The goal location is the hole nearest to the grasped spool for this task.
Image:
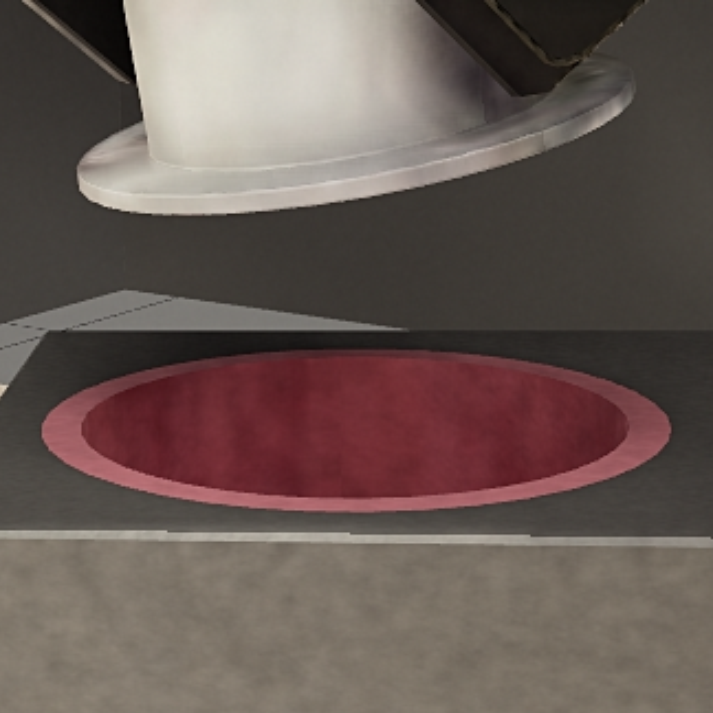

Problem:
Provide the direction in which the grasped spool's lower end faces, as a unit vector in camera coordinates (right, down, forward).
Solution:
[0.19, 0.92, 0.33]
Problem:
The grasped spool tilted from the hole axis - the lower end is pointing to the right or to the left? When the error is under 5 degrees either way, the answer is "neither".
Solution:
right
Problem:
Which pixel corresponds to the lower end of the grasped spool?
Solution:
(353, 141)
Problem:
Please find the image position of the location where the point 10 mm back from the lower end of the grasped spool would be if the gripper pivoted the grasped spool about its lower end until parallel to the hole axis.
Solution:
(353, 43)
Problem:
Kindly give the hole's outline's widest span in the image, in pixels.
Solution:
546 px
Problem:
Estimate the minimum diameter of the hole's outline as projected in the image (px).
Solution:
141 px
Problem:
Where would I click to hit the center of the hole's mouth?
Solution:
(351, 419)
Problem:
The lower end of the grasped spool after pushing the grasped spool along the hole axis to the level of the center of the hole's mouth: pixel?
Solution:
(352, 420)
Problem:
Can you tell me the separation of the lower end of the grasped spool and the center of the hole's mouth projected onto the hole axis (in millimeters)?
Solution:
30.0 mm
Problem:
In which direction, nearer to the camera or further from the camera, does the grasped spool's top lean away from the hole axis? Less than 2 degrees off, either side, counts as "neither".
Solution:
nearer
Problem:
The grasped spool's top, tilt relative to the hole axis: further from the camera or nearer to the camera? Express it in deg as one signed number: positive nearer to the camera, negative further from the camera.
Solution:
3
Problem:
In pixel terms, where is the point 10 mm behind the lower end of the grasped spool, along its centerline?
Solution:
(337, 45)
